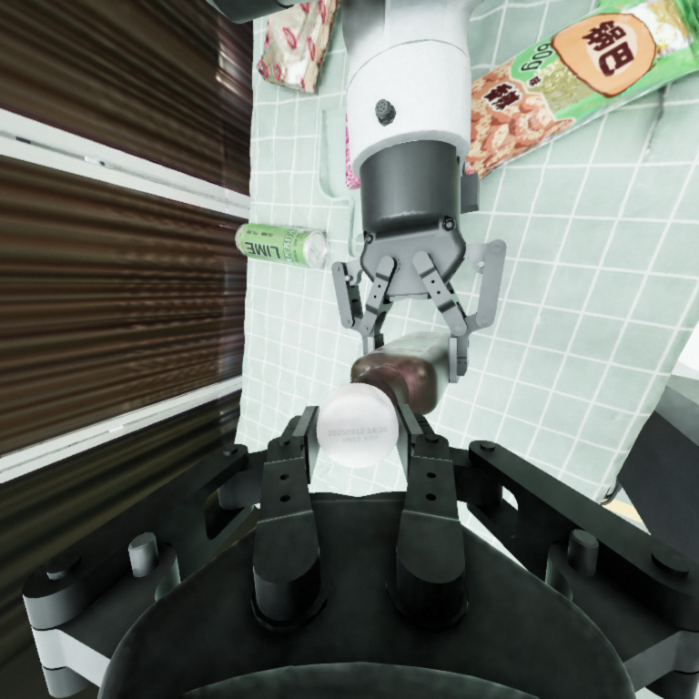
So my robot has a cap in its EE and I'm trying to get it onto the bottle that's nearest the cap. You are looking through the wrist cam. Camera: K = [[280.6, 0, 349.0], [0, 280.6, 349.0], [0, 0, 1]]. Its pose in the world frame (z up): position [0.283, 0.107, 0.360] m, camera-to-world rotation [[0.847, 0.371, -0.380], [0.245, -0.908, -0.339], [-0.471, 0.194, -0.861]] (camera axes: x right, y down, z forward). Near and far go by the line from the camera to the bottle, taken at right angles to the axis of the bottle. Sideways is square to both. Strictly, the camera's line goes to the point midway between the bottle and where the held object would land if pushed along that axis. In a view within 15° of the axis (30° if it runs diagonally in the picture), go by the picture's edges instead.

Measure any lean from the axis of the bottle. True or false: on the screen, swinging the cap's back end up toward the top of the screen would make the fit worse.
False
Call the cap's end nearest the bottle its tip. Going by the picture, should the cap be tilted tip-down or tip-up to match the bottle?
tip-down
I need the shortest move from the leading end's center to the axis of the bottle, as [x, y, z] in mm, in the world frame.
[-0.2, 2.8, 0.0]
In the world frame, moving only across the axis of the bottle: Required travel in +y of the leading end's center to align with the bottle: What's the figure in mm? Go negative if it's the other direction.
2.8
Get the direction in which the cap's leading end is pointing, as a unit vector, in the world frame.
[-0.45, -0.09, -0.89]
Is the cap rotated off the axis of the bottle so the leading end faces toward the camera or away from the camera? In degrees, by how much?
away, 17 degrees
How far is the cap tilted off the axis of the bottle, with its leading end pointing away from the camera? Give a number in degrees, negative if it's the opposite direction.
17
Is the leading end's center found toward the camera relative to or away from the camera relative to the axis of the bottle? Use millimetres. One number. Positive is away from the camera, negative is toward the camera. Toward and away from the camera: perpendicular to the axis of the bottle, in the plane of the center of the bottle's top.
2.4
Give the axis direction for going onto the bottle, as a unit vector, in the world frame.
[0.00, 0.00, -1.00]
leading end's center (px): (357, 418)
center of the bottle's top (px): (370, 403)
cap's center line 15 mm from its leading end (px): (357, 433)
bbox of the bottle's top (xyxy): [344, 374, 398, 430]
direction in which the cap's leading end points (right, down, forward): [0.02, -0.26, 0.97]
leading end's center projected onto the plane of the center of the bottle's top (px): (369, 407)
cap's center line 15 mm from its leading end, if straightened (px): (343, 430)
